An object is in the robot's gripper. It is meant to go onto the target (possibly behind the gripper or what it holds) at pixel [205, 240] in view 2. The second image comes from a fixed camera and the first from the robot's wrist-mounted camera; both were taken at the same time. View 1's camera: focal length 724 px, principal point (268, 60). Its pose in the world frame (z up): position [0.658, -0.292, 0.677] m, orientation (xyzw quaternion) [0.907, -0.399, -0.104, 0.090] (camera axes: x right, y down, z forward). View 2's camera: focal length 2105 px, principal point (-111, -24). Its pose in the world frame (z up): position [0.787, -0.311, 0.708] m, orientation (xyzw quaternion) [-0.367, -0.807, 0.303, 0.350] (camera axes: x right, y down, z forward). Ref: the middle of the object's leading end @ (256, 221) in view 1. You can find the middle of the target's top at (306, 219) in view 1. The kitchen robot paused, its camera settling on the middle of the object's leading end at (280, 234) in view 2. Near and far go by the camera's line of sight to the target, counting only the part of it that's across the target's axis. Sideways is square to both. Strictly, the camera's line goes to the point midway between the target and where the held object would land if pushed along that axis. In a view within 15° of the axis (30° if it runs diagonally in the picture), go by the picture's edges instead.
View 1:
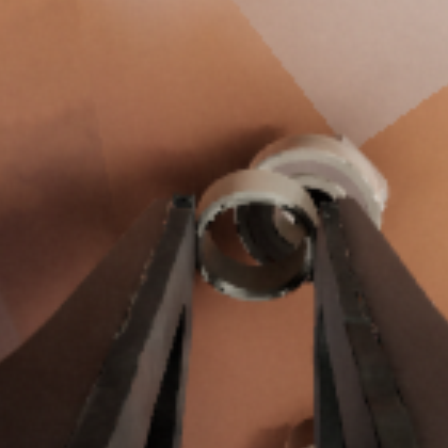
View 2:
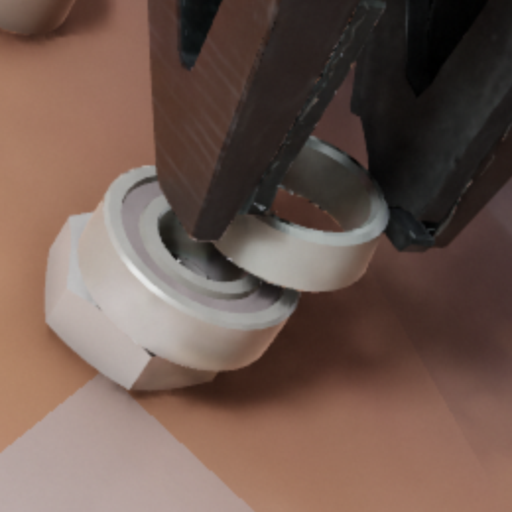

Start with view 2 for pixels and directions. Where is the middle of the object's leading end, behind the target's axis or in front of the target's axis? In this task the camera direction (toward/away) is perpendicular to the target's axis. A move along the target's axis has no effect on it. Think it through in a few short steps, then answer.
View 2: leading end at (280, 234), target at (205, 240)
View 1: leading end at (256, 221), target at (306, 219)
Let g be the gap along the axis, d the offset away from view 2's camera, and s the offset to the right in view 2
s ≈ 5.8 mm
In view 2 it looks 4.5 mm out along the axis: 0.8 g + 0.6 d - 0.01 s = 4.5
In view 1 it looks -7.0 mm across the axis (right is positive): -0.54 d - 0.84 s = -7.0
Solving: g = 2.7 mm, d = 3.9 mm
=> Behind
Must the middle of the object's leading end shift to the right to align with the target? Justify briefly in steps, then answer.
Leading end at (280, 234), target at (205, 240)
Gap along the axis ≈ 2.7 mm
Pushed straight on, it lands at (268, 253)
Its miss has a component of 59.8 px to the right
Scale that way ≈ 10.3 px/mm
Offset = 59.8 / 10.3 = 5.8 mm
=> No
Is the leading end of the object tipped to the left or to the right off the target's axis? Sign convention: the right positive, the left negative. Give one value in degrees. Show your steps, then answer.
Leading end at (280, 234)
10 mm back along its center line: (314, 156)
If it were straight, that would be at (327, 164)
The difference has a component of 14.9 px to the left
At about 10.63 px/mm, that's 14.9 / 10.63 = 1.4 mm
Its rear end leans asin(1.4 / 10) = 8° that way, so its leading end points to the right
=> +8
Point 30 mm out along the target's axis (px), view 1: (288, 348)
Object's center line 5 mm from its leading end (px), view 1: (255, 241)
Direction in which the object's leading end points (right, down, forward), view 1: [0.02, -0.35, 0.94]
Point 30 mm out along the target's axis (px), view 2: (347, 17)
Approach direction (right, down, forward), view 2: [-0.34, 0.75, 0.57]
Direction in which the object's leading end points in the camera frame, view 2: [-0.23, 0.82, 0.52]
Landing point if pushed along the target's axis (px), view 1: (259, 212)
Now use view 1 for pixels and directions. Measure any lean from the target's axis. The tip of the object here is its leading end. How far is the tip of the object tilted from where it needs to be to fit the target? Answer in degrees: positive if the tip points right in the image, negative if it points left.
-7°
